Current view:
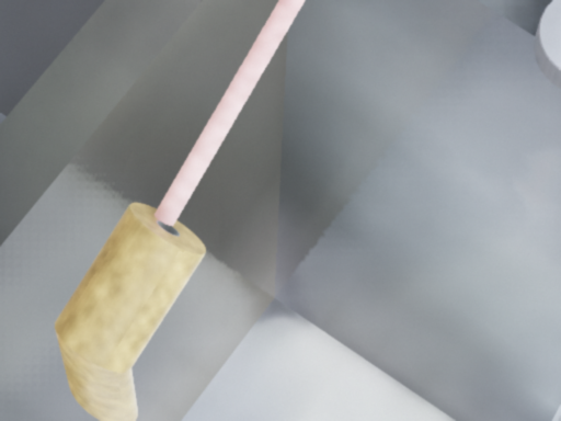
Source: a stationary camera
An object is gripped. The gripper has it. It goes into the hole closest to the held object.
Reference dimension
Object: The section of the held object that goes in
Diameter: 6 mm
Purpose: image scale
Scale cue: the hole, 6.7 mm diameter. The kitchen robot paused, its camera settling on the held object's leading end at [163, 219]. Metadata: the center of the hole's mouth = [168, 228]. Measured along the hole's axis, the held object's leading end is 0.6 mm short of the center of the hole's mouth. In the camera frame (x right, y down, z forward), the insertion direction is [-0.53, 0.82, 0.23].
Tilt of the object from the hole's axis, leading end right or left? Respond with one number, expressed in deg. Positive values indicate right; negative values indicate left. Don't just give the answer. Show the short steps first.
Leading end at [163, 219]
50 mm back along its center line: [256, 61]
If it were straight, that would be at [262, 65]
The difference has a component of 7.4 px left
At about 3.81 px/mm, that's 7.4 / 3.81 = 1.9 mm
Its rear end leans asin(1.9 / 50) = 2° that way, so its leading end points right
=> 2
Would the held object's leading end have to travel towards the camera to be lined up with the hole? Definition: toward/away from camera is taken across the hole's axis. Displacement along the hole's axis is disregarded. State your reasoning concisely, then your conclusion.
Leading end at [163, 219], hole at [168, 228]
Gap along the axis ≈ 0.6 mm
Pushed straight in, it lands at [162, 221]
Its miss has a component of 2.4 px away from the camera
Scale that way ≈ 0.98 px/mm
Offset = 2.4 / 0.98 = 2.4 mm
=> yes
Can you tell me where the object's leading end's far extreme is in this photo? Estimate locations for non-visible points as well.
[165, 217]
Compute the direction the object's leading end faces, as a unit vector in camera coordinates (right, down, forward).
[-0.50, 0.83, 0.23]
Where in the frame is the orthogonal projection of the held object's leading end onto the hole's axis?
[169, 226]
